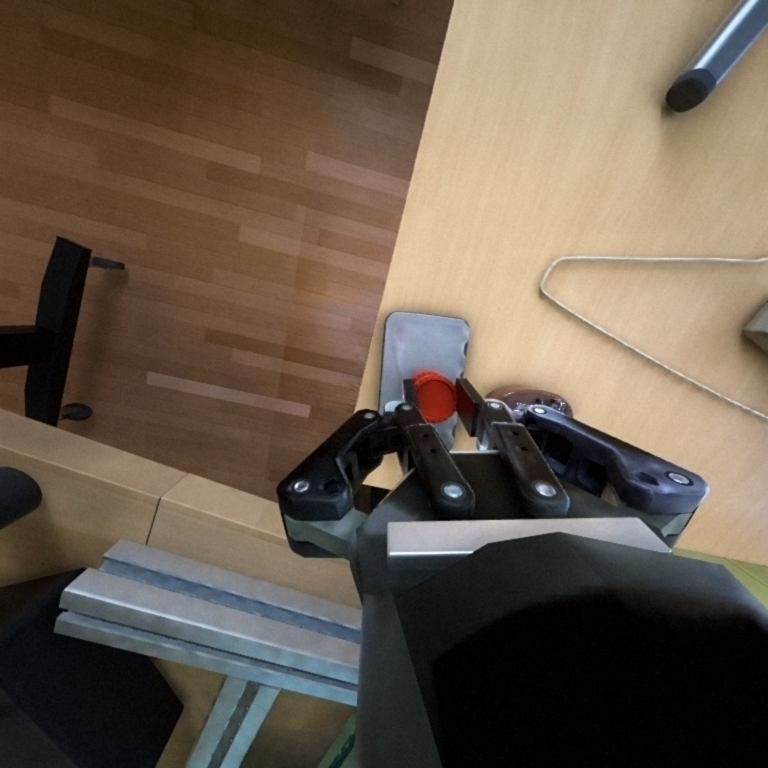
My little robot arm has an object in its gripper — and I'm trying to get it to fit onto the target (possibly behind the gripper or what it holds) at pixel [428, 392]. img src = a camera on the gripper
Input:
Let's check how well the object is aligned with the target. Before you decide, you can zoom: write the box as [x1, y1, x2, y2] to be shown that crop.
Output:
[360, 310, 470, 420]
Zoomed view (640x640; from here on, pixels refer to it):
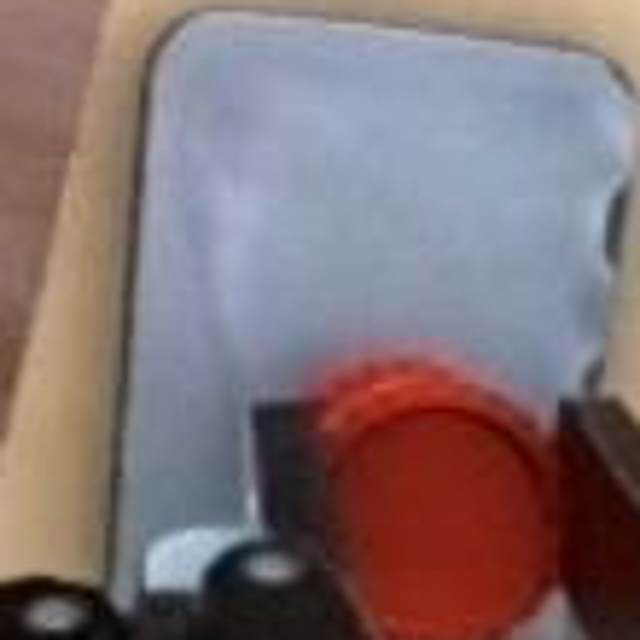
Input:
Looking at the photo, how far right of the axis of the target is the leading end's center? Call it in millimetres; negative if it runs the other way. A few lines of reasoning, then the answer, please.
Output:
Leading end at x=424, y=512, target at x=399, y=482
Gap along the axis ≈ 18.2 mm
Pushed straight on, it lands at x=392, y=471
Its miss has a component of 7.4 px left
Scale that way ≈ 7.74 px/mm
Offset = 7.4 / 7.74 = 1.0 mm
So: -1.0
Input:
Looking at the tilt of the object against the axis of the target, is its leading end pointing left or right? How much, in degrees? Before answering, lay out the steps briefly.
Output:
Leading end at x=424, y=512
10 mm back along its center line: x=440, y=526
If it were straight, that would be at x=444, y=539
The difference has a component of 4.9 px left
At about 9.04 px/mm, that's 4.9 / 9.04 = 0.5 mm
Its tail end leans asin(0.5 / 10) = 3° that way, so its leading end points right
So: right, 3°
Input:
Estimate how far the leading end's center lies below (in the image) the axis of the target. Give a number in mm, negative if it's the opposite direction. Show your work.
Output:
Leading end at x=424, y=512, target at x=399, y=482
Gap along the axis ≈ 18.2 mm
Pushed straight on, it lands at x=392, y=471
Its miss has a component of 10.9 px up in the image
Scale that way ≈ 7.52 px/mm
Offset = 10.9 / 7.52 = 1.4 mm
So: -1.4
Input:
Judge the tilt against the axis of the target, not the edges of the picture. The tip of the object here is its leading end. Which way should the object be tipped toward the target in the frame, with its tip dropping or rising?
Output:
rising
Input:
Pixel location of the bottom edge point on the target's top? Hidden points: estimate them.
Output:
x=394, y=601
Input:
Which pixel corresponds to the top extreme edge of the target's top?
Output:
x=404, y=359
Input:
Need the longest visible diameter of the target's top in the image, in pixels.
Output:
251 px
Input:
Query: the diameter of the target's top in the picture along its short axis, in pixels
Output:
234 px
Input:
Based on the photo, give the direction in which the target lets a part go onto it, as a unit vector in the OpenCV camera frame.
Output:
[-0.04, -0.23, 0.97]
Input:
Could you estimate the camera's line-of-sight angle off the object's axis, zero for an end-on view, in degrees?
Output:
13°
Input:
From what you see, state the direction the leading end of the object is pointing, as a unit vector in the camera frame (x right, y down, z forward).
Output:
[0.02, -0.09, 1.00]
